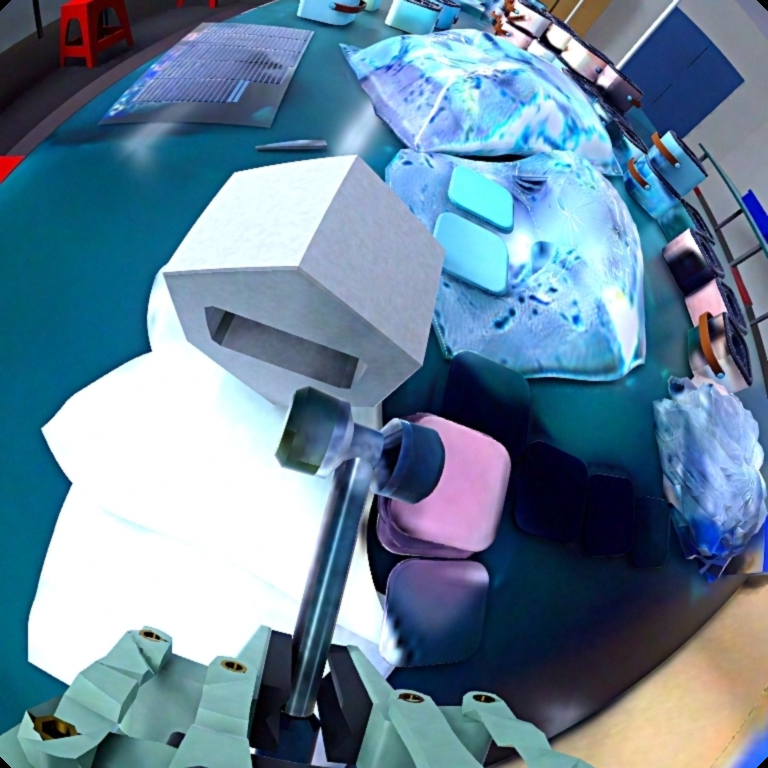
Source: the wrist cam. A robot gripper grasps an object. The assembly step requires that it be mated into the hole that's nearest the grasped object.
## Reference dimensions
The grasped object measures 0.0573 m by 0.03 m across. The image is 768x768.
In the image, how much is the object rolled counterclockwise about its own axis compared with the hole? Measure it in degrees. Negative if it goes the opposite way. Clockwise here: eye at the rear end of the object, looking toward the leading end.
-3
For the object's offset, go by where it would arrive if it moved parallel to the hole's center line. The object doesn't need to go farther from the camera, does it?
No, it doesn't.
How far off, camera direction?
9.7 mm too far from the camera.
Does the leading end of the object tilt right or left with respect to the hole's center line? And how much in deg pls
left, 1°
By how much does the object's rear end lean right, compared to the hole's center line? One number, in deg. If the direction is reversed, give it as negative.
1
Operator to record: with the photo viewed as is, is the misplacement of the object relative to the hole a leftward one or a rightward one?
Rightward
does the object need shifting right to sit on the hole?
no
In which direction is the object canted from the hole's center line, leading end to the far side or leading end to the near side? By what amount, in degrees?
near side, 1°
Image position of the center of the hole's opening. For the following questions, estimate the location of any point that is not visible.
[282, 351]
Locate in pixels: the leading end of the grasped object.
[370, 409]
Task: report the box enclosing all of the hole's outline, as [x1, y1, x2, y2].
[201, 302, 371, 391]
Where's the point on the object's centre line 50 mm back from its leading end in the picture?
[335, 543]
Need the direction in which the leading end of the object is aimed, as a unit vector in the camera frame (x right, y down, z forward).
[0.23, -0.90, 0.37]
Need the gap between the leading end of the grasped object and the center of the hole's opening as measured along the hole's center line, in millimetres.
7.0 mm
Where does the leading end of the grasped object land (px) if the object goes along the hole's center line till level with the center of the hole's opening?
[374, 392]
